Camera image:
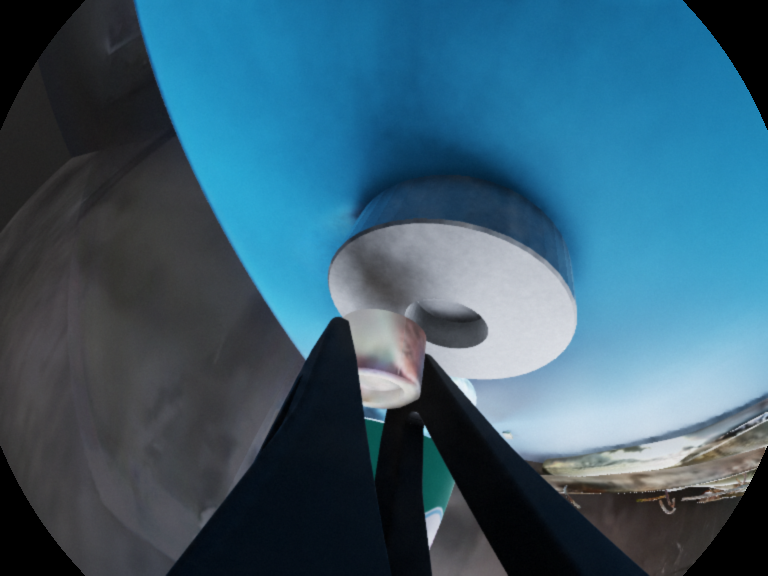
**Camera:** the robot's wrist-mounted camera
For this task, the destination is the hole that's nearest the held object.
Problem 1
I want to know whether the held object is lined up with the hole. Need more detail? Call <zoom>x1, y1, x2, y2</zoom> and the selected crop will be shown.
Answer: <zoom>250, 150, 540, 440</zoom>
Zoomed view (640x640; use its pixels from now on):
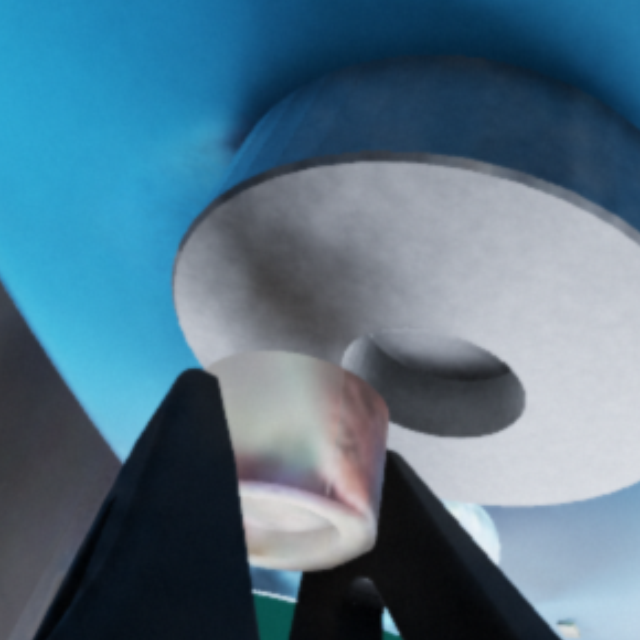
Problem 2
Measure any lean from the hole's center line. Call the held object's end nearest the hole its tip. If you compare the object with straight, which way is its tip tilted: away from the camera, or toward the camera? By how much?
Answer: Away from the camera, 4 degrees
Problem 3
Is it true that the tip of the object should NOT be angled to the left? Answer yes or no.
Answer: yes
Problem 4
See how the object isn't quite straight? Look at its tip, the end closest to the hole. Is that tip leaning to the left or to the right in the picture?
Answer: Left
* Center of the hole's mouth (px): [430, 389]
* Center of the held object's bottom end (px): [291, 409]
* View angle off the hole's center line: 58°
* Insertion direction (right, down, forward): [0.33, -0.75, 0.57]
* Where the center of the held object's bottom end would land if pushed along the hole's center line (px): [315, 351]
